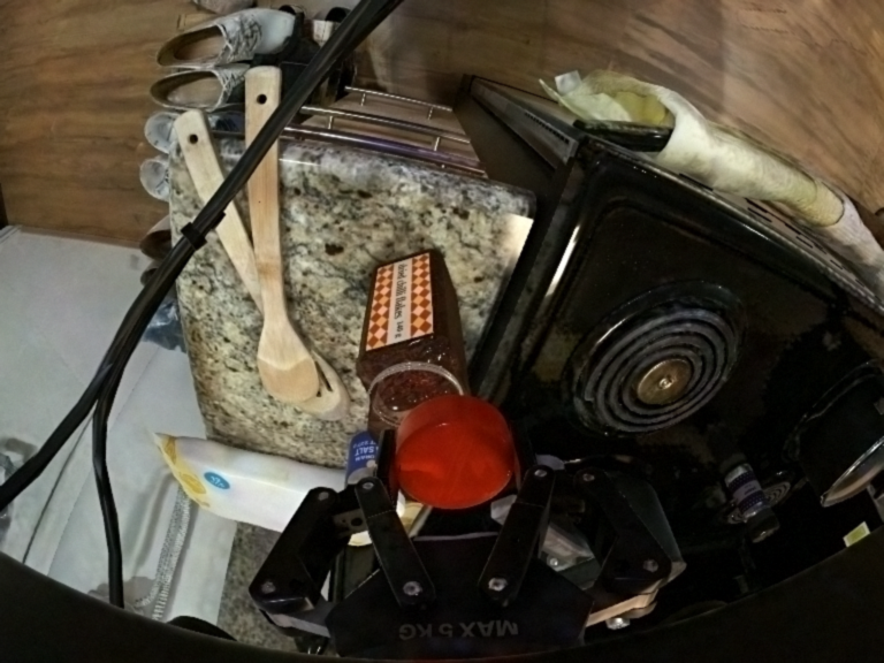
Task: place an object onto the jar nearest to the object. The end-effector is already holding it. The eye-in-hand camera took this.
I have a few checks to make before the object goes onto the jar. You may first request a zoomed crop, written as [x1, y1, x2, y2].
[280, 300, 590, 610]
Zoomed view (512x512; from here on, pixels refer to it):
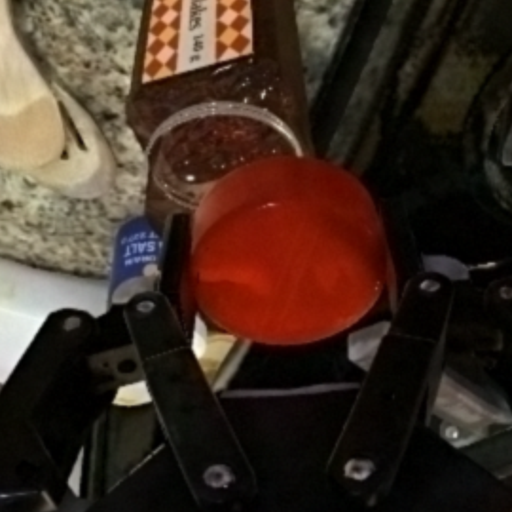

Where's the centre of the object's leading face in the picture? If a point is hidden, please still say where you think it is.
x=285, y=233

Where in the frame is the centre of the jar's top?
x=223, y=214

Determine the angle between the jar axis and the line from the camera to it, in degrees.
52

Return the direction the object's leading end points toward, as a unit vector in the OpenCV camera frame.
[-0.02, -0.37, 0.93]

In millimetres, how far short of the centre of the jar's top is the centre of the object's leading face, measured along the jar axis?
11.6 mm

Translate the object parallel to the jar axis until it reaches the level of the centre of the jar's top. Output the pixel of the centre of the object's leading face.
x=283, y=203

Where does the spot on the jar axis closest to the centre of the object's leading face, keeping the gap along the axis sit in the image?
x=223, y=243

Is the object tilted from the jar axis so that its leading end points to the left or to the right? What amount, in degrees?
1 degree right

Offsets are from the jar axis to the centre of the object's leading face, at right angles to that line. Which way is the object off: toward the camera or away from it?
Toward the camera, 4.2 mm.

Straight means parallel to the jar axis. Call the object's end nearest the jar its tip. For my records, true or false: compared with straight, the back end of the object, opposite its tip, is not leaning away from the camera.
True

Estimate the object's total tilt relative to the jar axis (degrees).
16
